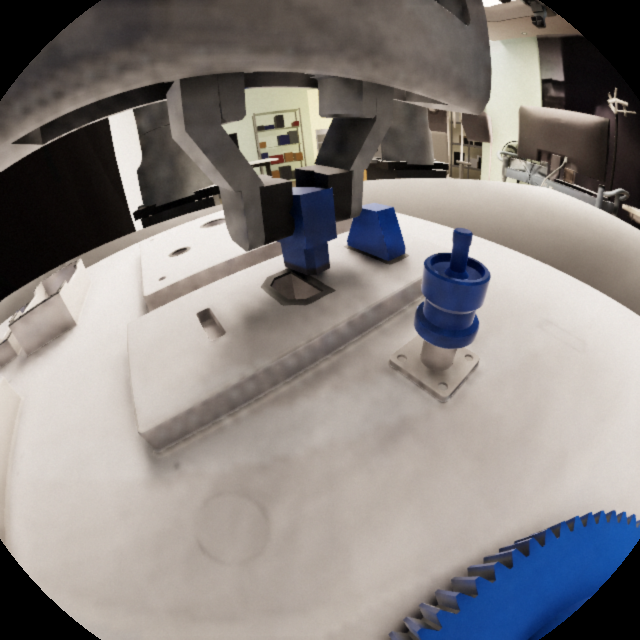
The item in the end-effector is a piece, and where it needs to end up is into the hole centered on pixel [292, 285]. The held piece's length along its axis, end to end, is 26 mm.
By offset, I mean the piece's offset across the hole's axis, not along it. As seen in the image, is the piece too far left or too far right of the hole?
Too far right
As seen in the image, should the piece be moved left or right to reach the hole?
Left
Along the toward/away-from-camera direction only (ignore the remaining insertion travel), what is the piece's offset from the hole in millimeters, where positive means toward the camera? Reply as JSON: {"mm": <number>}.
{"mm": -10}
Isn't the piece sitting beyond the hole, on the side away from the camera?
Yes
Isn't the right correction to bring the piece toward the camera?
Yes
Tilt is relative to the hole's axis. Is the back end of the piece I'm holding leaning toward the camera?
No.
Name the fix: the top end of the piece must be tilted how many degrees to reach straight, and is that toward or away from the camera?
2 degrees toward the camera
